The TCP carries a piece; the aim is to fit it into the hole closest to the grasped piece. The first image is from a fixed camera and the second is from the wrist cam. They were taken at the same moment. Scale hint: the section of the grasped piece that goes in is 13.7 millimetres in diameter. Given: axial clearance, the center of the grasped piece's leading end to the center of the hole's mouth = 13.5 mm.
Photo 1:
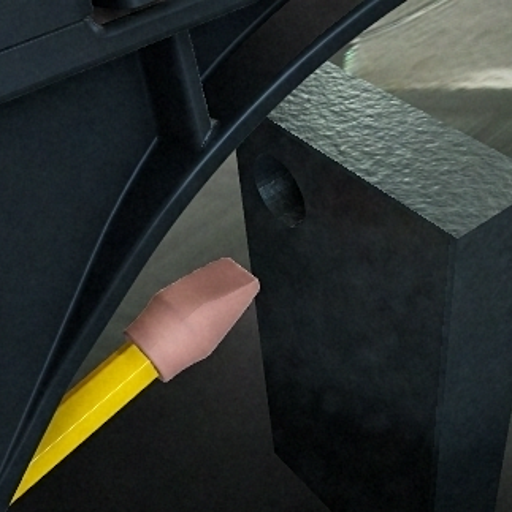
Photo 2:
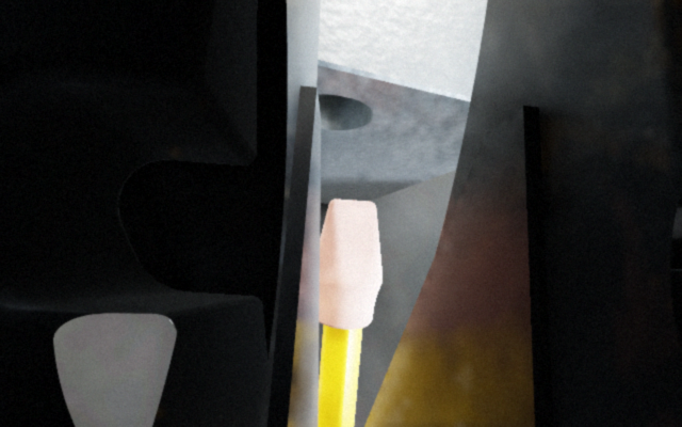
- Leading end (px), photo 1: x=244, y=270
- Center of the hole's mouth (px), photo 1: x=278, y=191
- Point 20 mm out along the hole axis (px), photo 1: x=186, y=242
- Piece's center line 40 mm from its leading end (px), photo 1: x=66, y=424
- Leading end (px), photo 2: x=353, y=200
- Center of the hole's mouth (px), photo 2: x=331, y=114
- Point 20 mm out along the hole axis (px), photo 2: x=323, y=228
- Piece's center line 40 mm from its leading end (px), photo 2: x=336, y=399
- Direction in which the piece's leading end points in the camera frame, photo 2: [0.08, -0.99, -0.08]
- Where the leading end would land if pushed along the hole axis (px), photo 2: x=357, y=132
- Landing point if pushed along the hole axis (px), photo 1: x=306, y=234
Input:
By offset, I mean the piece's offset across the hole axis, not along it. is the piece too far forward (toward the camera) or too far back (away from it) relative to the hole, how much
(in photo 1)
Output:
too far forward, 1 mm
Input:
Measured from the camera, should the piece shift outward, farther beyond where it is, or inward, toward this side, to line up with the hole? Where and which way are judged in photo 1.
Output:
Outward
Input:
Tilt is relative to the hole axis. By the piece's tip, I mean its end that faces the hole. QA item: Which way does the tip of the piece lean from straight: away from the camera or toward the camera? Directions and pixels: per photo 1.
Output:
The tip leans 7° toward the camera.
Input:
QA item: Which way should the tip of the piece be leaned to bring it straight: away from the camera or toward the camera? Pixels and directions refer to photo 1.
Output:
The tip should be leaned 7° away from the camera.
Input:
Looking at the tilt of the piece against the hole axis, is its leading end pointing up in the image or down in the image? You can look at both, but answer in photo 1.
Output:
Up
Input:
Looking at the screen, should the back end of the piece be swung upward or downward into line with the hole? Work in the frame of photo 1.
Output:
upward
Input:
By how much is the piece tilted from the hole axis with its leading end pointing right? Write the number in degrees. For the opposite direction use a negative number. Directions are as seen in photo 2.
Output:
1
